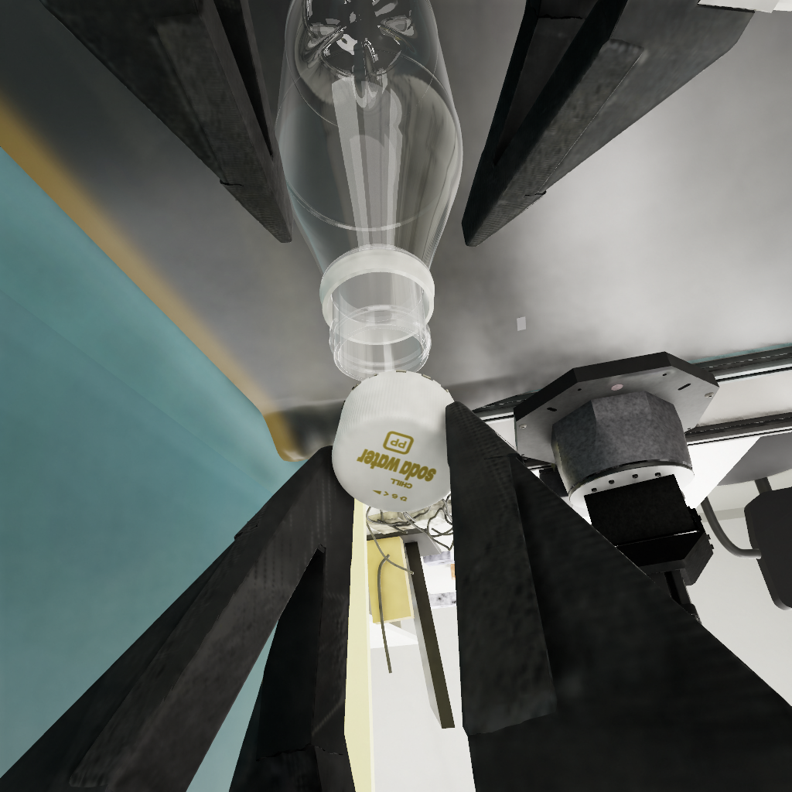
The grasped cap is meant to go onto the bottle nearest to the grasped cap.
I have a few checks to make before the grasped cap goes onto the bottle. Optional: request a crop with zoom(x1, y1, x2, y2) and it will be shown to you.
zoom(300, 270, 540, 510)
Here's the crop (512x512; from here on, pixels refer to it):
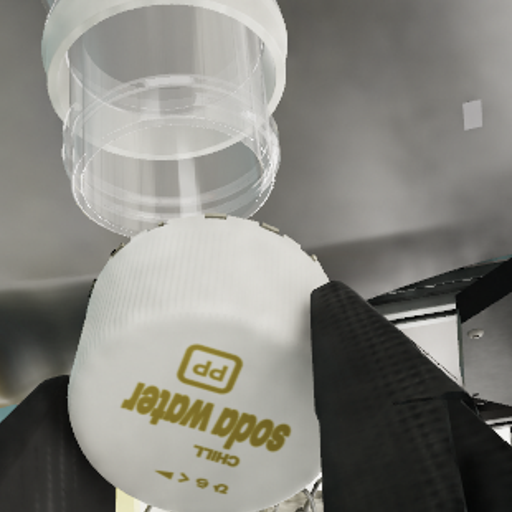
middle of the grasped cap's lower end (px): (214, 322)
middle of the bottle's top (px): (173, 185)
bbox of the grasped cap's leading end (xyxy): [89, 212, 341, 418]
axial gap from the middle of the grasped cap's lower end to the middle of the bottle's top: 13.6 mm
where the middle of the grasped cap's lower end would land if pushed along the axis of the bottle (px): (206, 229)

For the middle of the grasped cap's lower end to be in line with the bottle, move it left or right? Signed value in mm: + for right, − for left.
-3.7

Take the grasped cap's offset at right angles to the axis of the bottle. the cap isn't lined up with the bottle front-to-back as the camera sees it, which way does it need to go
forward, toward the camera

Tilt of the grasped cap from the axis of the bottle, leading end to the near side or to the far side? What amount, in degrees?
25° to the far side
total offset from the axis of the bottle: 10.4 mm
